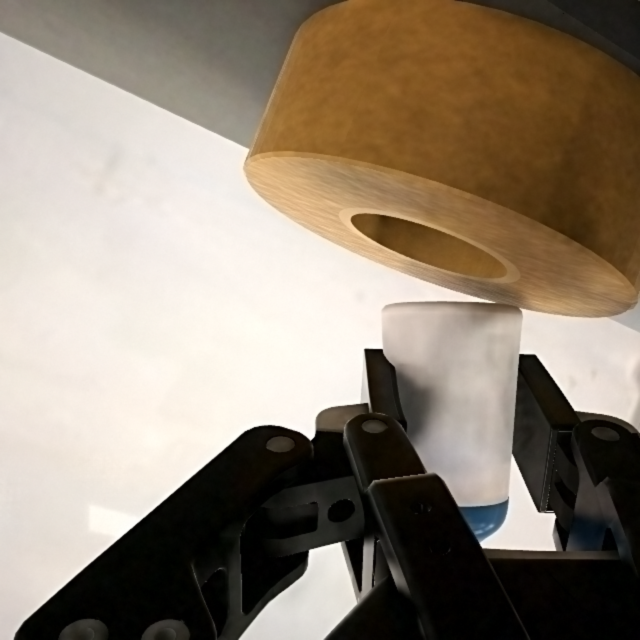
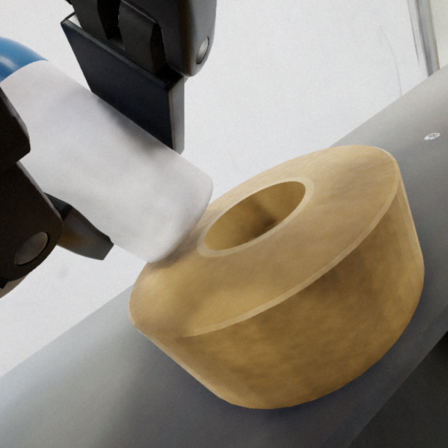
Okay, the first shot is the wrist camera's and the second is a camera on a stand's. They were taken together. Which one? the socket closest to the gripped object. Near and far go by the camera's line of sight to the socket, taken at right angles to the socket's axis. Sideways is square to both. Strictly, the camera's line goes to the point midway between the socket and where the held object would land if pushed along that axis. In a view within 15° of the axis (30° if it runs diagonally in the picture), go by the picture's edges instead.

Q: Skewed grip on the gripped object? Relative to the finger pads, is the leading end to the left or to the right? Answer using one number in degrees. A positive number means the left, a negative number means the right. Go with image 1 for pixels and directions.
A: 0

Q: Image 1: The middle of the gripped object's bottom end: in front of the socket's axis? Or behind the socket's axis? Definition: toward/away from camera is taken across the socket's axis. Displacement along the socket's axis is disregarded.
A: behind

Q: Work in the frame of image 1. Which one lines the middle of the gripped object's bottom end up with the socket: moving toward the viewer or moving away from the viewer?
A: toward

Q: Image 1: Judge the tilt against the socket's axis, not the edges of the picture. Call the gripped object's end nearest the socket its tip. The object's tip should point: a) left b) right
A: b

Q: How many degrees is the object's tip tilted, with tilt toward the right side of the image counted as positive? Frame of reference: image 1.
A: -19°

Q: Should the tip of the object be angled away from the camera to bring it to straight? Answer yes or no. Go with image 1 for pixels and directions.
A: yes

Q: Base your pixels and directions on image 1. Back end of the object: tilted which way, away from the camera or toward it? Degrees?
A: Away from the camera, 4°
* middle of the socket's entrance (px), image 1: (427, 247)
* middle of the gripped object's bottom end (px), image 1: (450, 305)
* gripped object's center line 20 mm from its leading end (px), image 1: (449, 385)
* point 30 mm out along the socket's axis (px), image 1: (378, 377)
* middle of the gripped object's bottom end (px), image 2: (181, 218)
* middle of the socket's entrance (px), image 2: (253, 211)
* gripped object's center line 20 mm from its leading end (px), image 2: (122, 181)
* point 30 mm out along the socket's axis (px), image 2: (196, 118)
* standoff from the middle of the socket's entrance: 0.0068 m
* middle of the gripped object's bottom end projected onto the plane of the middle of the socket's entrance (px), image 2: (194, 234)
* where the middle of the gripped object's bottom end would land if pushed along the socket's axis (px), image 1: (459, 280)
